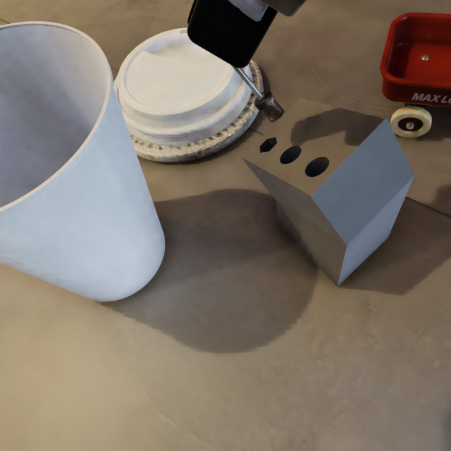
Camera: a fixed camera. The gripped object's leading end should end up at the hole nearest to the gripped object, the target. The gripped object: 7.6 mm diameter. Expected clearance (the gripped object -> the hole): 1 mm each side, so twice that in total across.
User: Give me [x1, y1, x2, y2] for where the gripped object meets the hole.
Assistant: [160, 40, 330, 210]
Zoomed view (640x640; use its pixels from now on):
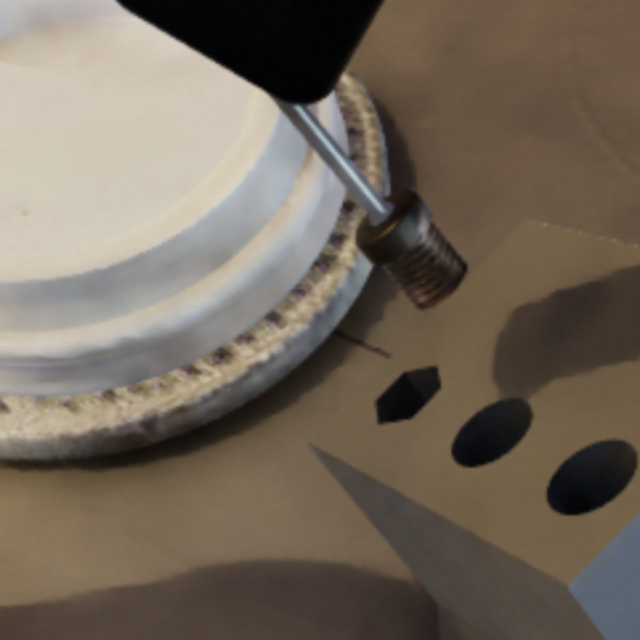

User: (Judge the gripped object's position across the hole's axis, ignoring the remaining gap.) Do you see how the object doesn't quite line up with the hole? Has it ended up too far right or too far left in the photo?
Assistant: It's ended up too far right.

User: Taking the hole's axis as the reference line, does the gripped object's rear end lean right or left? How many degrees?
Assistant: 4° left

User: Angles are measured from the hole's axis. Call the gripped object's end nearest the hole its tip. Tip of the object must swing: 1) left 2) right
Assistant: 1

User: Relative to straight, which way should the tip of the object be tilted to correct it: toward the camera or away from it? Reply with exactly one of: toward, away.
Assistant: away

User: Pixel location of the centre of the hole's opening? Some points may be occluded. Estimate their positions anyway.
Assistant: [491, 432]

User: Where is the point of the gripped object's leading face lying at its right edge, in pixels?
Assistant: [466, 262]

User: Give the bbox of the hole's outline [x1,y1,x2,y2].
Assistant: [451, 398, 532, 467]

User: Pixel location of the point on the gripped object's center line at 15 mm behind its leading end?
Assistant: [347, 173]

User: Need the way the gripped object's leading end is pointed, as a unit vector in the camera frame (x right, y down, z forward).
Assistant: [0.65, 0.58, 0.50]

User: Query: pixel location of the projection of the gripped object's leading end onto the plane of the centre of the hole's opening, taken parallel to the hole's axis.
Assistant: [517, 396]

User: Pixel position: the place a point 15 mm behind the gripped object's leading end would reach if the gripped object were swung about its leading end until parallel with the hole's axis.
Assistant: [360, 168]

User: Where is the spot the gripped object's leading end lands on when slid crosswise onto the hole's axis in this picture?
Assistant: [412, 322]

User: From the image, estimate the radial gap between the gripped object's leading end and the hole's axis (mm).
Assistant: 5
